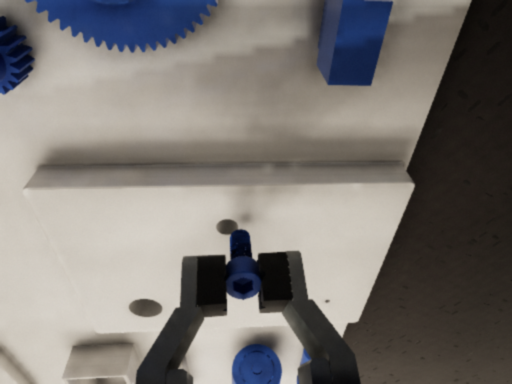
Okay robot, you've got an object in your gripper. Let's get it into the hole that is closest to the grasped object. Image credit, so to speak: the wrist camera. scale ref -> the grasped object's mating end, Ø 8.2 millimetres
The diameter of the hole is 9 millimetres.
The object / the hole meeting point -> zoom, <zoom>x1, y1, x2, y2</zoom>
<zoom>180, 200, 310, 330</zoom>
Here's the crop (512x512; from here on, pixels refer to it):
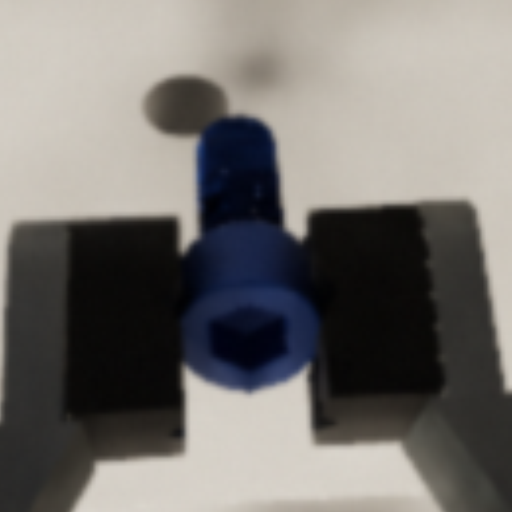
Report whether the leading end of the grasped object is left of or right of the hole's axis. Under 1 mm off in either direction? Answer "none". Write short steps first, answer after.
Leading end at [235, 145], hole at [186, 107]
Gap along the axis ≈ 5.5 mm
Pushed straight in, it lands at [234, 107]
Its miss has a component of 48.3 px right
Scale that way ≈ 9.37 px/mm
Offset = 48.3 / 9.37 = 5.2 mm
Answer: right
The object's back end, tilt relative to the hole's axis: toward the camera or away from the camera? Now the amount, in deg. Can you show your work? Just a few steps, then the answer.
If it were straight, the object would be seen about 47° from end-on
It's seen about 35° from end-on
Its back end leans 47 - 35 = 12° toward the camera, so its leading end points away from the camera
Answer: toward, 12 degrees
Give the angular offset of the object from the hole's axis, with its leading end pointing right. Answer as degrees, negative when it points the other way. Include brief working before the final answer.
Leading end at [235, 145]
20 mm back along its center line: [245, 272]
If it were straight, that would be at [241, 304]
The difference has a component of 3.3 px right
At about 10.91 px/mm, that's 3.3 / 10.91 = 0.3 mm
Its back end leans asin(0.3 / 20) = 1° that way, so its leading end points left
Answer: -1
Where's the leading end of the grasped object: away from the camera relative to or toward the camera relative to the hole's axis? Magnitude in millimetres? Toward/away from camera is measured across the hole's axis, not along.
away, 0.1 mm
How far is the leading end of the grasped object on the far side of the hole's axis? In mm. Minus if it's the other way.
0.1
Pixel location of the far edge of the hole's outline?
[187, 136]
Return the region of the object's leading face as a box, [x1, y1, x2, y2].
[195, 111, 275, 177]
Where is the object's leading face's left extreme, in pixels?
[195, 146]
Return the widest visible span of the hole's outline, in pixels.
83 px
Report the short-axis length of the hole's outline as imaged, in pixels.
59 px
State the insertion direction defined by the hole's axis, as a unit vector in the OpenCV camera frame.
[-0.06, -0.64, 0.77]
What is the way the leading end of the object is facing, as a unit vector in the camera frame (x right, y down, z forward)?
[-0.08, -0.47, 0.88]
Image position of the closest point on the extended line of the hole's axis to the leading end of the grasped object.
[186, 145]
